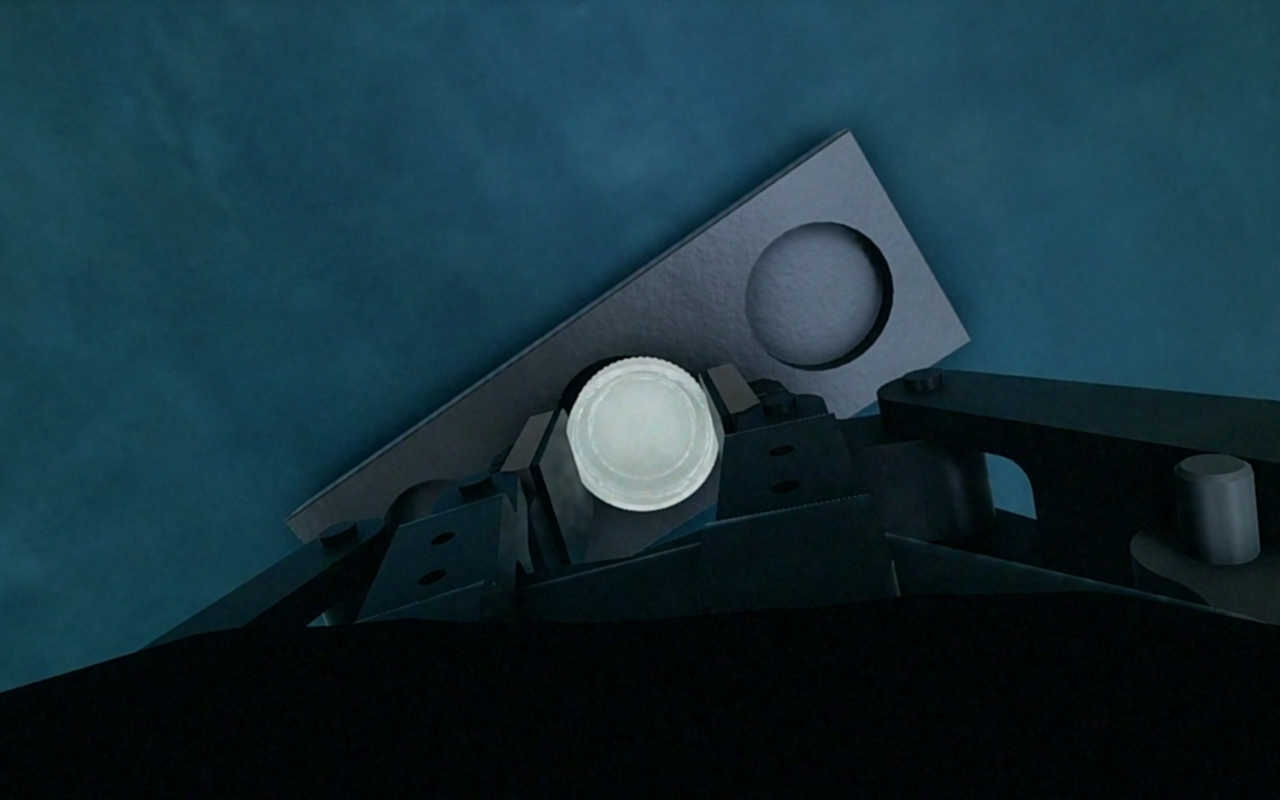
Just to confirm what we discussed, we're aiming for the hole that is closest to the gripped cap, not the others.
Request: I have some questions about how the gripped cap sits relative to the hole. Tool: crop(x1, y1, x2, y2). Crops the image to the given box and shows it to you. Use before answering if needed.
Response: crop(440, 270, 770, 600)
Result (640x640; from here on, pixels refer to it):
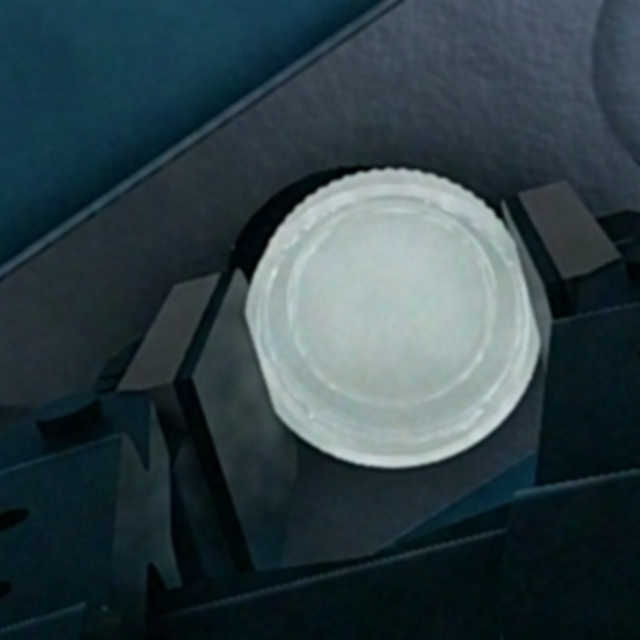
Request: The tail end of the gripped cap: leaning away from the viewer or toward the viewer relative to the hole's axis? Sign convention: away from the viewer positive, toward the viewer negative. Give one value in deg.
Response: -0.3
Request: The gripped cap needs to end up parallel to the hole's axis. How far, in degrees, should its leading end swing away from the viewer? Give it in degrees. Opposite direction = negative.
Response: -0.3
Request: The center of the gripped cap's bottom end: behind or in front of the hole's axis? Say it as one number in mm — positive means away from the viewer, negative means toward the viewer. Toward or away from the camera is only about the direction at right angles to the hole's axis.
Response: -1
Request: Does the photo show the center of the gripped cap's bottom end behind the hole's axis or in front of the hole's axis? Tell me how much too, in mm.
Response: in front, 1 mm
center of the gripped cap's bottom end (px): [392, 299]
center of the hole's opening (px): [361, 302]
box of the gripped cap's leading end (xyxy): [257, 166, 526, 426]
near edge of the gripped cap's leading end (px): [393, 166]
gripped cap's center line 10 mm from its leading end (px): [393, 326]
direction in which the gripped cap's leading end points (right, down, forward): [-0.01, -0.24, 0.97]
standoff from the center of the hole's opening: 1 mm
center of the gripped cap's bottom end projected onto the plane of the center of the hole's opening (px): [392, 297]
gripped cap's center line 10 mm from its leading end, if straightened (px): [393, 327]
